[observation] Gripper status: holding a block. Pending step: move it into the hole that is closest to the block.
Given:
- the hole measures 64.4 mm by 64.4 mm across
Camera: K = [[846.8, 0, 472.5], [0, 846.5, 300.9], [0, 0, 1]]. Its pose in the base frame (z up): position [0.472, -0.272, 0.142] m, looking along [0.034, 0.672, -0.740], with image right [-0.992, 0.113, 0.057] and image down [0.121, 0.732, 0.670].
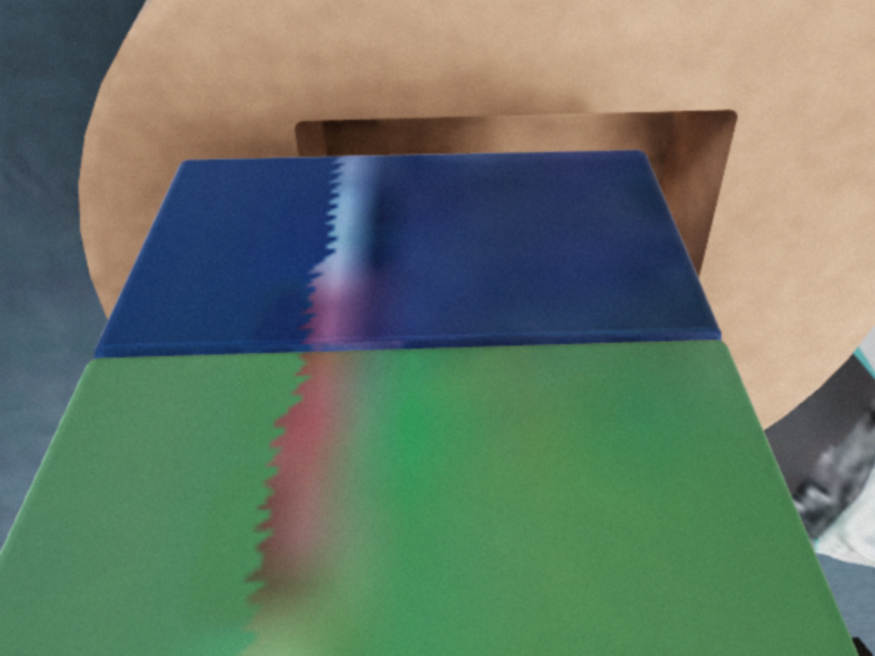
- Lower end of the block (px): [423, 329]
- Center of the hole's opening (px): [511, 284]
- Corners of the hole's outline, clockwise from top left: [293, 121], [739, 109], [669, 402], [339, 415]
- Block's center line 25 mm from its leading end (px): [423, 453]
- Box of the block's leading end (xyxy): [178, 146, 646, 468]
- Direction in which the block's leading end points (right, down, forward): [-0.04, -0.62, 0.78]
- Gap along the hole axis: 14 mm
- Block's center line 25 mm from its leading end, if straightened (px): [426, 461]
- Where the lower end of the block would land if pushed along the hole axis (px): [422, 269]

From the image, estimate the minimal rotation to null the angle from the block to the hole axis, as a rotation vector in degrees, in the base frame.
[-4, 0, 0]

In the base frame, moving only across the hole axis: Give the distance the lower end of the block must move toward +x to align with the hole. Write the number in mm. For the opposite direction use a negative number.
-14

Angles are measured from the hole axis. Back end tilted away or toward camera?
toward

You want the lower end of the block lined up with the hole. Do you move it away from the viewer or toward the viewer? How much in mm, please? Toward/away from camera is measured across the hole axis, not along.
5 mm away

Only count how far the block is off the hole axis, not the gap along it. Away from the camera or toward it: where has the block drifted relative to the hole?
Toward it

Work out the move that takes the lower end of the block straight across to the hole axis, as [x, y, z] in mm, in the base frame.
[-14.4, 5.7, 0.0]

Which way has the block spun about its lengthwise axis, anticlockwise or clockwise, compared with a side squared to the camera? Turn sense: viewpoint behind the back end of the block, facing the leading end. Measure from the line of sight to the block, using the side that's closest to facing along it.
Anticlockwise
